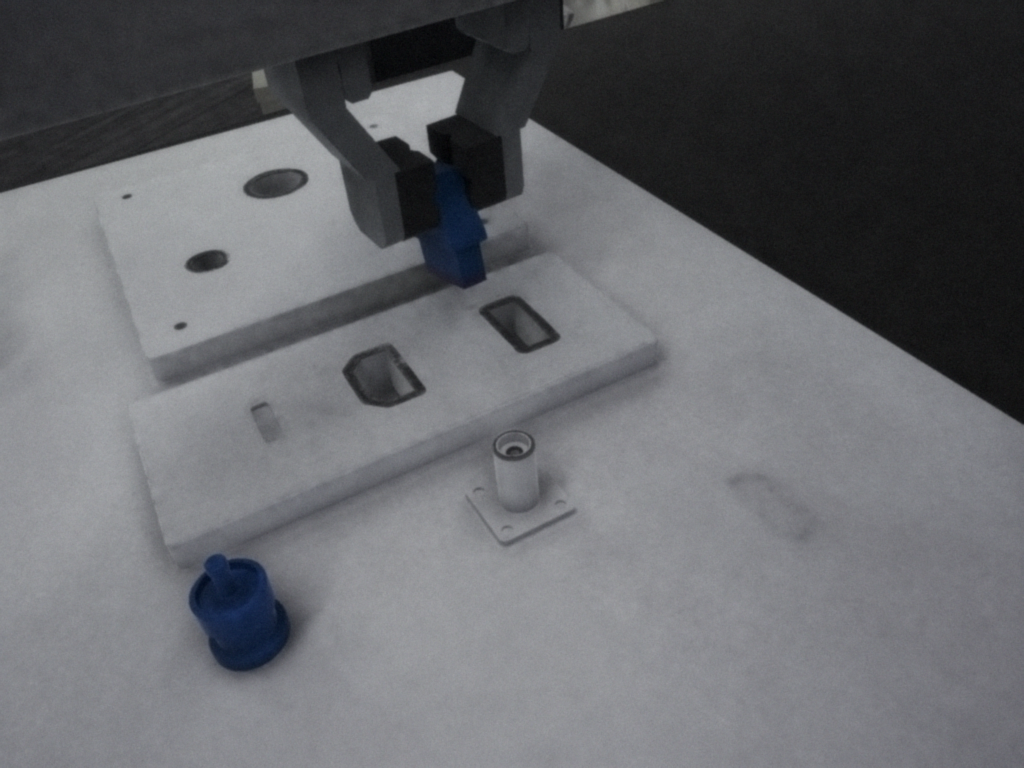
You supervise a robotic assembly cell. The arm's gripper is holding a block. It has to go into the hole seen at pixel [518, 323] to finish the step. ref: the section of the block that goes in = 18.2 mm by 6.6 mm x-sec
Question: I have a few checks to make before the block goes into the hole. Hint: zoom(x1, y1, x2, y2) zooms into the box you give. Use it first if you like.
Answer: zoom(350, 100, 620, 370)
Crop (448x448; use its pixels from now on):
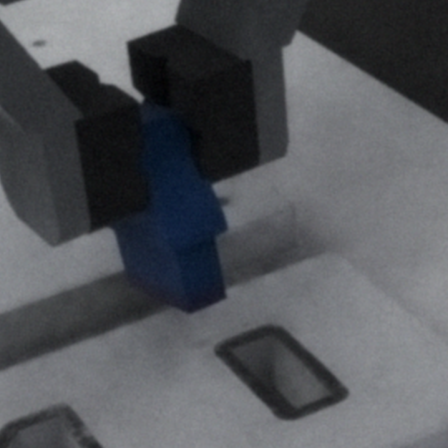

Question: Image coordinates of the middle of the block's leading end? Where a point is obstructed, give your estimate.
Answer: (176, 292)

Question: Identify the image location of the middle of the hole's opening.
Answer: (280, 370)

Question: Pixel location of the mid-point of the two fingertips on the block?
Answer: (150, 195)

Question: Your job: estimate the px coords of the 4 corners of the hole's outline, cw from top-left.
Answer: (227, 348), (270, 332), (335, 392), (290, 411)

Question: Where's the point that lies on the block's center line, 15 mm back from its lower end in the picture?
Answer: (154, 195)

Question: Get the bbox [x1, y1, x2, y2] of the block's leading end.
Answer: [128, 270, 227, 315]

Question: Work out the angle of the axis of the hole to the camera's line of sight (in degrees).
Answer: 54°

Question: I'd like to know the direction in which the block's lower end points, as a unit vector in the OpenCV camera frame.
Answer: [0.18, 0.85, 0.50]

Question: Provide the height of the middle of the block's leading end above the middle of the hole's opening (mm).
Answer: 12 mm

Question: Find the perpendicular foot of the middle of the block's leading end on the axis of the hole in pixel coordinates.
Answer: (273, 302)

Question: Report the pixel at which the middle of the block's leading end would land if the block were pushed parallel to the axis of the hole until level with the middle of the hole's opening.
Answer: (186, 358)

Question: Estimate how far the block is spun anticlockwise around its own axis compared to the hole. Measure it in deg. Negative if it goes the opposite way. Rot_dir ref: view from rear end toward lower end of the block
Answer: 7

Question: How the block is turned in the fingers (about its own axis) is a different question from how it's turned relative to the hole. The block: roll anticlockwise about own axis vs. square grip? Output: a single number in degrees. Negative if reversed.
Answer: 2

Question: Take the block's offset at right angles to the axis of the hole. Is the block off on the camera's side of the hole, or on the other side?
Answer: the other side

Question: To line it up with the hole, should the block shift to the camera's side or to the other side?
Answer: the camera's side

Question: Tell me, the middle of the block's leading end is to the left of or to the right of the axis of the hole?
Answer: left

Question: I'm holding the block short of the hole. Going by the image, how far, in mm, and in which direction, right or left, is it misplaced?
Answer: 14 mm, left

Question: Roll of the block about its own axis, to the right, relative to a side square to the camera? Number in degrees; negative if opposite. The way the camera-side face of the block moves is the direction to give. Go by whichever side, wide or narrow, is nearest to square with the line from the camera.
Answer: 26

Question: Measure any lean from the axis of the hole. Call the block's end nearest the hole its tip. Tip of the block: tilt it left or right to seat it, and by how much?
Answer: Left by 5°

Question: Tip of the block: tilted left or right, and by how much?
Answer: Right by 5°

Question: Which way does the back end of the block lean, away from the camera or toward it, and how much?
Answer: Away from the camera, 10 degrees.

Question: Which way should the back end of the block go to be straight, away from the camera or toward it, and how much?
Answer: Toward the camera, 10 degrees.
